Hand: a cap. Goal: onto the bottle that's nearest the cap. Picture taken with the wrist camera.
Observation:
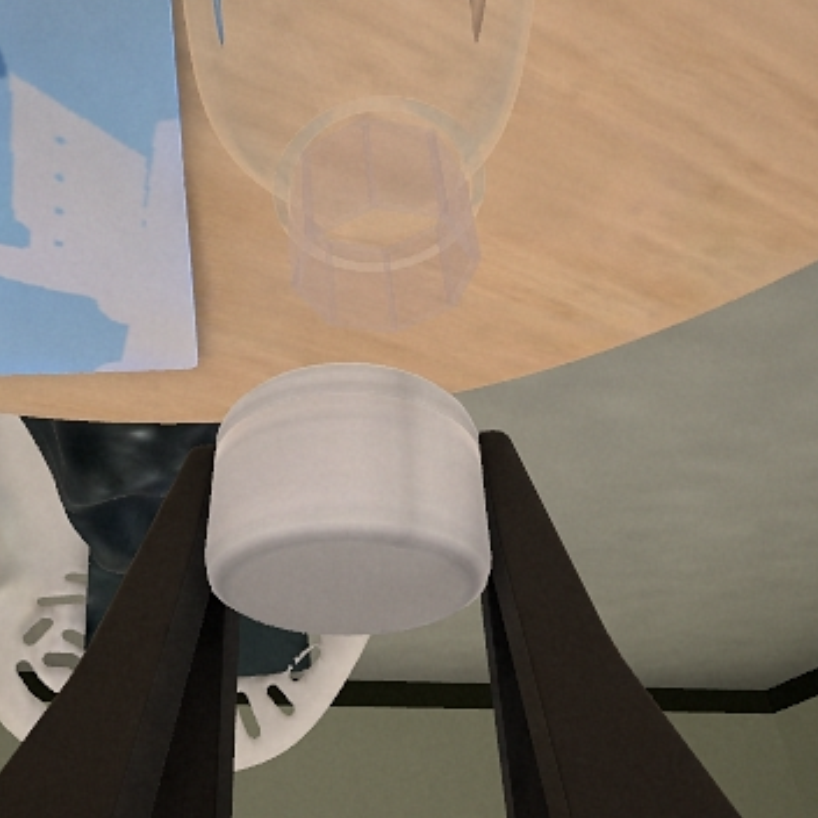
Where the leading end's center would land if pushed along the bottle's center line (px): (337, 282)
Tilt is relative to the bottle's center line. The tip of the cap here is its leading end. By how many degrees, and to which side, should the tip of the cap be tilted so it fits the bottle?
3° to the left
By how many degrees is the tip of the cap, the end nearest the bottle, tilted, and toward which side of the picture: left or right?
3° to the right
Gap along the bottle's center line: 25 mm
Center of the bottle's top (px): (385, 273)
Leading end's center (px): (347, 431)
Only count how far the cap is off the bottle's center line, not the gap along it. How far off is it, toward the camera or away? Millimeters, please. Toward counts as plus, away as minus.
-1 mm
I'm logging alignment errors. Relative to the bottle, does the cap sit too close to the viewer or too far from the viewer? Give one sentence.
It sits too far from the viewer.
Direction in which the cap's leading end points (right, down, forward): [0.00, -0.84, 0.55]
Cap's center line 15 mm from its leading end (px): (347, 538)
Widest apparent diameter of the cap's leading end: 249 px
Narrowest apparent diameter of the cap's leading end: 135 px
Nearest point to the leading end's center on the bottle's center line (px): (401, 421)
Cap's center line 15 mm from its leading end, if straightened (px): (355, 538)
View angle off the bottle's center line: 47°
